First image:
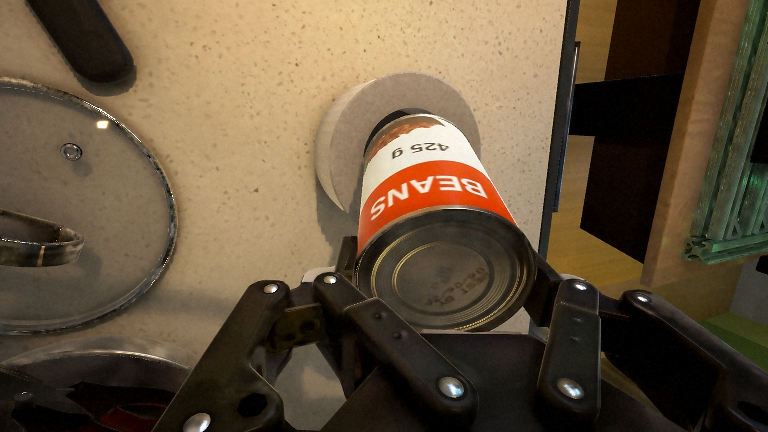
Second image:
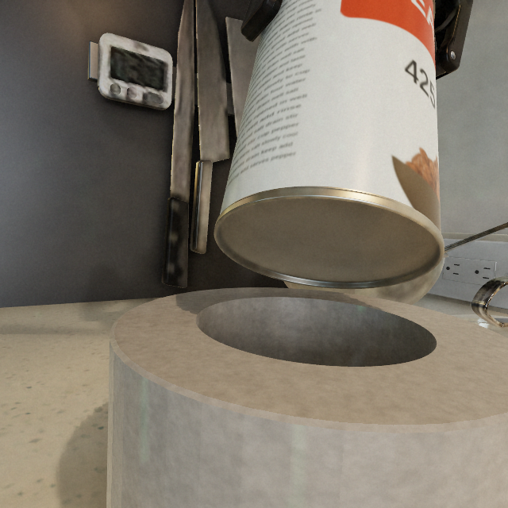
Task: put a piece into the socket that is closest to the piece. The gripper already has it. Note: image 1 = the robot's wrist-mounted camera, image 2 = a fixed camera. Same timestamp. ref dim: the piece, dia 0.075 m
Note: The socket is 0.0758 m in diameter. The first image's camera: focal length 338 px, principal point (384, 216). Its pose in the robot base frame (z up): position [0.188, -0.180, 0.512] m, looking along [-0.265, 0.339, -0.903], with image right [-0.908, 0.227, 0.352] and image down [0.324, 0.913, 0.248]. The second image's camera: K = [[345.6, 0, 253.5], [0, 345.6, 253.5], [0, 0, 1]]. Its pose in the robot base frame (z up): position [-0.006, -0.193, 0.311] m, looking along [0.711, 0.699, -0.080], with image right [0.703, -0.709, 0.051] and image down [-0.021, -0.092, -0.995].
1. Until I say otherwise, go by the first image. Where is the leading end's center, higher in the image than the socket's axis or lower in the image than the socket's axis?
Lower
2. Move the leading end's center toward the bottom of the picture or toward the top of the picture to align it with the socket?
Up
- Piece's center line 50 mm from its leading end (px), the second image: (332, 139)
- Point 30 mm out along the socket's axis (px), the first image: (430, 165)
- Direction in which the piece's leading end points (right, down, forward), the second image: [-0.16, 0.92, -0.36]
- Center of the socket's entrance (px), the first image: (411, 161)
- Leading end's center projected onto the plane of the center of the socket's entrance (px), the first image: (405, 164)
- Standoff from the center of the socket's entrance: 2.2 cm
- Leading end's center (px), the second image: (320, 255)
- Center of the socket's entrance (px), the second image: (309, 320)
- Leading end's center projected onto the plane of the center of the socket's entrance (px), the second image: (316, 317)
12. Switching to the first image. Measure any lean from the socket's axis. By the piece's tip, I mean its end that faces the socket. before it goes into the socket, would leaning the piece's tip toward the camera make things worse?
no
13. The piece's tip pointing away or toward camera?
away
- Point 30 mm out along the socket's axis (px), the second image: (315, 231)
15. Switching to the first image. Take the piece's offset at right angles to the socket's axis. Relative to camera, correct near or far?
Far
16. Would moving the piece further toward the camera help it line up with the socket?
No
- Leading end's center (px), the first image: (418, 168)
